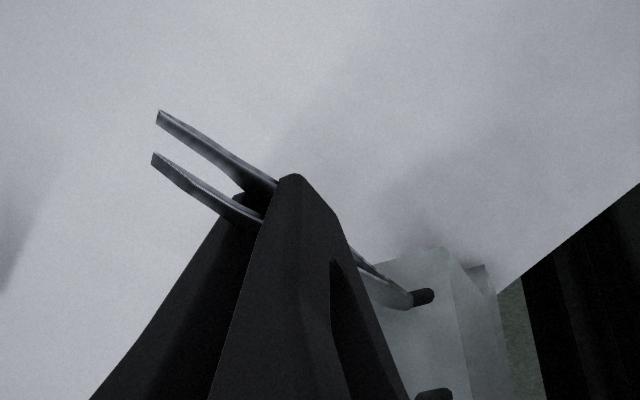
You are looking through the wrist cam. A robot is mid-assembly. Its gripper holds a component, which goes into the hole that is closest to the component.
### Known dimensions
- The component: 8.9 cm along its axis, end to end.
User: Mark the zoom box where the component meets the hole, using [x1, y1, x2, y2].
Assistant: [330, 230, 460, 360]
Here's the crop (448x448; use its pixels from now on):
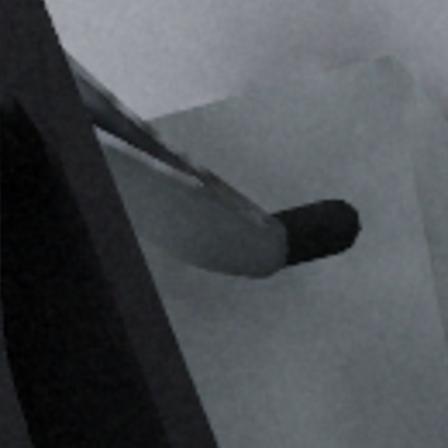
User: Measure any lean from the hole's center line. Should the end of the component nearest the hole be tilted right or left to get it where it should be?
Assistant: left
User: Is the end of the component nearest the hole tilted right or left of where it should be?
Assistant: right
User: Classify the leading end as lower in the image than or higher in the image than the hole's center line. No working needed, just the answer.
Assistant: Lower
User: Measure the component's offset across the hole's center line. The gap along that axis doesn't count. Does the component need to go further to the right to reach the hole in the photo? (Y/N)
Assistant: Y
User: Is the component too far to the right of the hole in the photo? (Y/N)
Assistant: N
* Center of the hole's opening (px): (298, 235)
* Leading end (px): (264, 266)
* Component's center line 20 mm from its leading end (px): (140, 182)
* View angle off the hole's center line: 25°
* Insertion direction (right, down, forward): [0.42, 0.41, 0.81]
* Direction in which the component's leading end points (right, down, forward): [0.46, 0.37, 0.80]
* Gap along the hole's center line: 1.0 mm
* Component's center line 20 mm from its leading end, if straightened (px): (155, 169)
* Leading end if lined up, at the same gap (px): (294, 230)
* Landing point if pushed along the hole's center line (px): (268, 270)
